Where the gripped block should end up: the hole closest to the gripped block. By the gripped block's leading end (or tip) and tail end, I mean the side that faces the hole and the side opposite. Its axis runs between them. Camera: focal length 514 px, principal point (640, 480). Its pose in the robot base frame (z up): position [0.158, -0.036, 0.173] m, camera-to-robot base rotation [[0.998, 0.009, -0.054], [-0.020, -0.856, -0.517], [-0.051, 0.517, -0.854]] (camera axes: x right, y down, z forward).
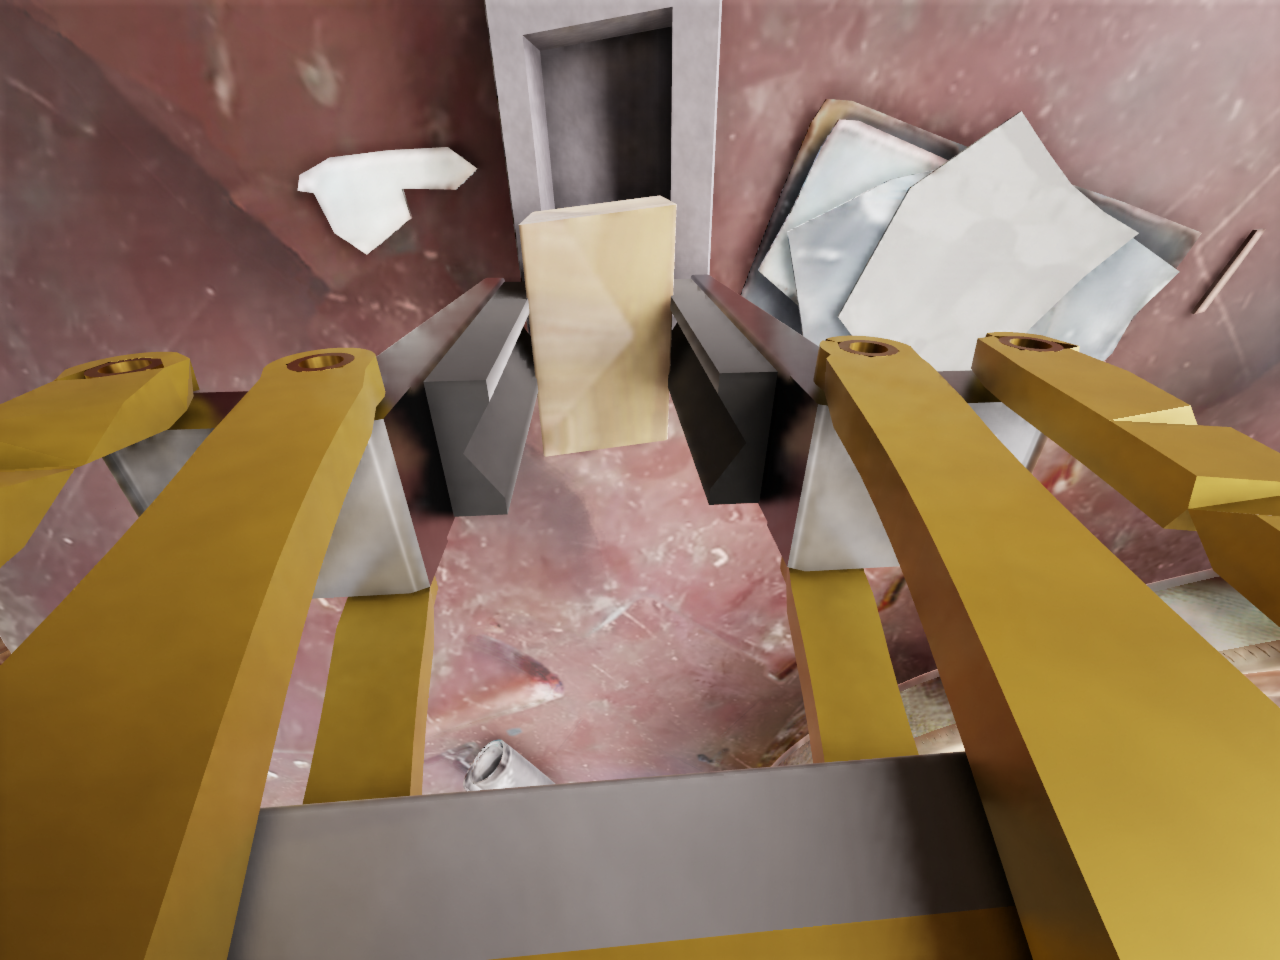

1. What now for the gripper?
Tilt the gripped block's tail end 8° left, pivoting on its leading end. Move the gripped block 1.7 mm right and 32.5 mm up in the image. Then slide it straight in.
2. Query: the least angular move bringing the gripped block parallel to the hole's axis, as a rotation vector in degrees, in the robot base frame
[-1, -8, 0]
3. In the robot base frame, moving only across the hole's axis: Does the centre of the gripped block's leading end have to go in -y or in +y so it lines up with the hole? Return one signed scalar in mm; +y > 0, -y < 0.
32.4
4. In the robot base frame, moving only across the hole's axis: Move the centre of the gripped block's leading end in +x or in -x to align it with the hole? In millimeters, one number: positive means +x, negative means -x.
2.4
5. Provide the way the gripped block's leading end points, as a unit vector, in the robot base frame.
[-0.13, 0.02, -0.99]
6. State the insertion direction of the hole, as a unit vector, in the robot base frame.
[0.00, 0.00, -1.00]
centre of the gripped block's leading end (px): (600, 312)
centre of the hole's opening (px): (603, 166)
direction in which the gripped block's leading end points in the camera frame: [-0.08, -0.53, 0.85]
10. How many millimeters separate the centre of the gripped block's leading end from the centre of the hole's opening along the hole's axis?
Unclear from nearly end-on: about 0 to 7 mm. A look from the side would settle it.
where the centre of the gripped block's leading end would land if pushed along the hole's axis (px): (601, 309)
